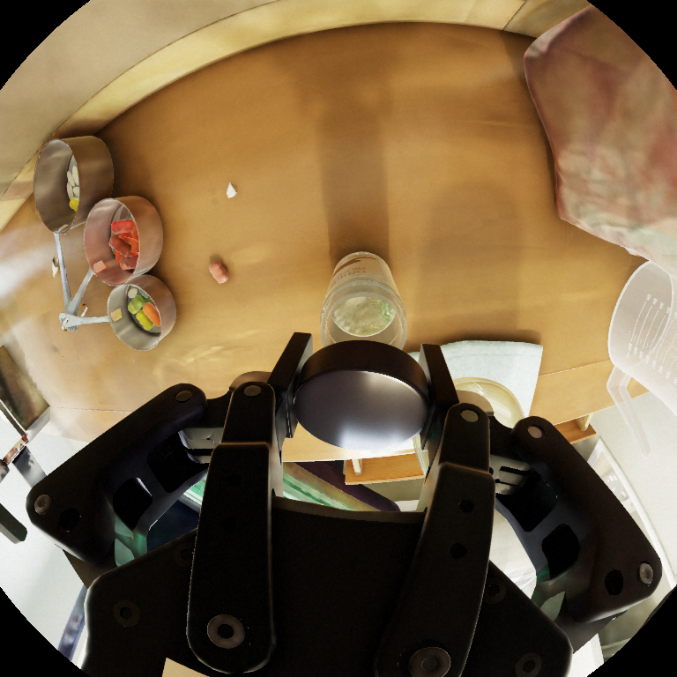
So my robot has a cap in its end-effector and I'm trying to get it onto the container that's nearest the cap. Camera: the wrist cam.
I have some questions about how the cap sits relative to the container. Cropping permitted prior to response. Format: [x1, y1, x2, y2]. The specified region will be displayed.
[260, 270, 480, 490]
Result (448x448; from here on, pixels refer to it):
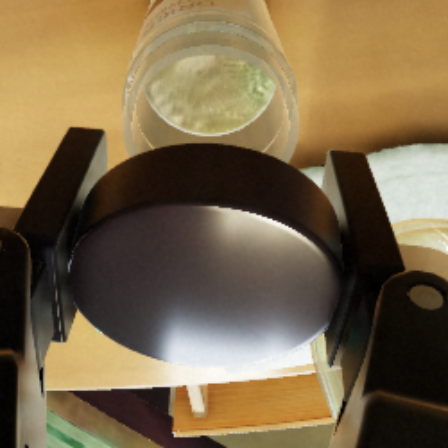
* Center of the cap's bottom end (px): [208, 243]
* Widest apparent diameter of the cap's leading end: 260 px
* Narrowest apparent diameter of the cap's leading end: 174 px
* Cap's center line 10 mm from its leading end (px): [204, 290]
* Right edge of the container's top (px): [299, 128]
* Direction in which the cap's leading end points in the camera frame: [0.13, -0.62, 0.77]
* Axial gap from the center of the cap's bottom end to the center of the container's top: 34.2 mm
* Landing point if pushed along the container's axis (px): [208, 147]
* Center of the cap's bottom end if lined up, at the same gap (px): [212, 222]
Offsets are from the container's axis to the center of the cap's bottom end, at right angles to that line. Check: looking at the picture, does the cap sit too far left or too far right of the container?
Too far left
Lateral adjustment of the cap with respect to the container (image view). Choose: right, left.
Right
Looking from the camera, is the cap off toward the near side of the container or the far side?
Far side
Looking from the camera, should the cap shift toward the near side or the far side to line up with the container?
Near side
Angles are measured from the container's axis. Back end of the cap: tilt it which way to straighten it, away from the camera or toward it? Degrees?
Toward the camera, 11.2°
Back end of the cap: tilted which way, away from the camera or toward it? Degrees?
Away from the camera, 11.2°
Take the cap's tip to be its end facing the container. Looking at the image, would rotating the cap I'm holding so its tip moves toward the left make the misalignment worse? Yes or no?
No
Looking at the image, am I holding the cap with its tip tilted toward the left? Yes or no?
No
